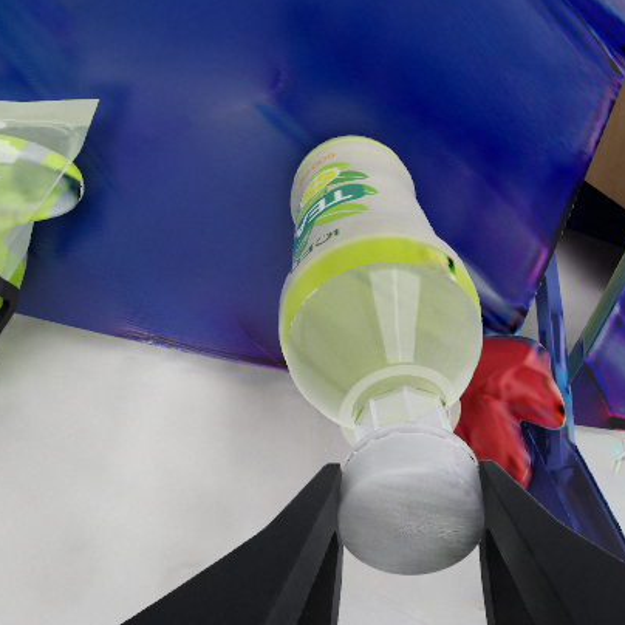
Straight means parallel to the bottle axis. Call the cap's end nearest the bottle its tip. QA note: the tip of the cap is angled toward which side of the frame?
Right
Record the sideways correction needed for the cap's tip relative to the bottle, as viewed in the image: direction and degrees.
Left, 8°
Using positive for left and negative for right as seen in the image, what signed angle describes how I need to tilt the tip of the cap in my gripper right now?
8°
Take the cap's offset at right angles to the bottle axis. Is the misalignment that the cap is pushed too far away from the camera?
No
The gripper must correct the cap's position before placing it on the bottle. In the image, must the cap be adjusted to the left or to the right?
To the right
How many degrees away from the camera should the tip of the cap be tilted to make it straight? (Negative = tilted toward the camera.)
-11°
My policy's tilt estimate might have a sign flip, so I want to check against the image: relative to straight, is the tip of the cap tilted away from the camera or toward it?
The tip is tilted away from the camera.
